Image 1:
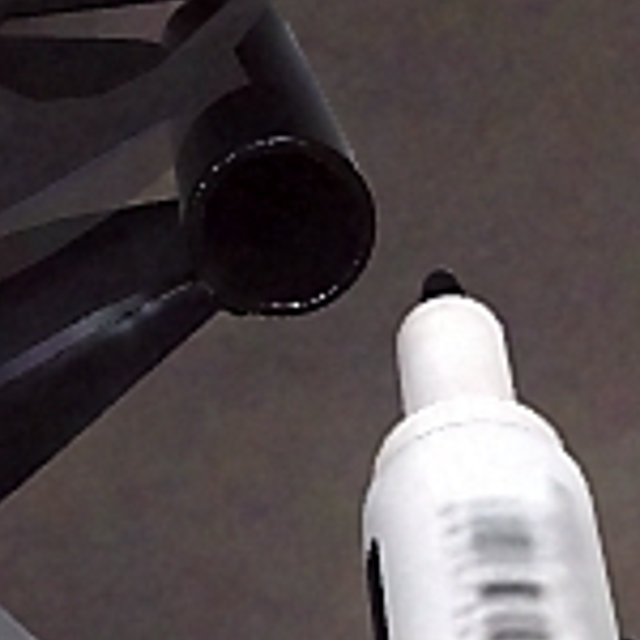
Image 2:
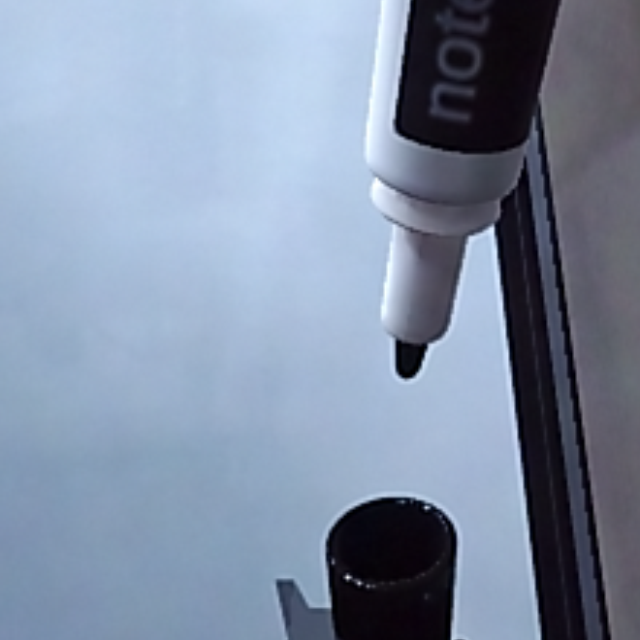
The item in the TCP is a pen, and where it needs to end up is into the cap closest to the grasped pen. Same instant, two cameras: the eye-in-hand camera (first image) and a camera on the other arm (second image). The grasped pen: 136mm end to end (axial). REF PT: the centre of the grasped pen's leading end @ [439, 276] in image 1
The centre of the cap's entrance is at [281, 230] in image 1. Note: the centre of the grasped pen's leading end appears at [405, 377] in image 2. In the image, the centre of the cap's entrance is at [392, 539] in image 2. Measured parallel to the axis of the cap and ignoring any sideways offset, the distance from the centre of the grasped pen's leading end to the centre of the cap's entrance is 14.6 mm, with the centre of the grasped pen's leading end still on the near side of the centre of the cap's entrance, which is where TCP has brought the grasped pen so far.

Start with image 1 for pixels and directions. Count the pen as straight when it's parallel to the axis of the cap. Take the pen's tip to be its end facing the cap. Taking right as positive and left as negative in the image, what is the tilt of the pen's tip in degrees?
7.7°

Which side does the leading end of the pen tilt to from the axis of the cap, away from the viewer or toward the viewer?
Toward

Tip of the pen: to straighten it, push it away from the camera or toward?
Away

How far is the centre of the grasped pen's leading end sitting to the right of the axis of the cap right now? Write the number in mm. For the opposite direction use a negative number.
9.5
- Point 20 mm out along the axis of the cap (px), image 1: [320, 345]
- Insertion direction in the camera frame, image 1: [-0.24, -0.59, 0.77]
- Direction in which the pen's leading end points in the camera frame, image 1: [-0.14, -0.73, 0.67]
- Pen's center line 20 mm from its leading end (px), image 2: [432, 225]
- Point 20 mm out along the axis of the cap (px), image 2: [390, 383]
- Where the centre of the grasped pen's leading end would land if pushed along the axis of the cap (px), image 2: [405, 481]
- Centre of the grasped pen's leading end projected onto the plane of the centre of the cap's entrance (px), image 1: [405, 195]

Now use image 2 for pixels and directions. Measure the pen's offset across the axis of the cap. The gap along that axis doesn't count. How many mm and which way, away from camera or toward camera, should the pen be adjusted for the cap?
9.5 mm toward the camera.

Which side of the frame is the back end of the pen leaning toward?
Right

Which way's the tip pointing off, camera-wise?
Away from the camera.

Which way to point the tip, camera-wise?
Toward the camera.
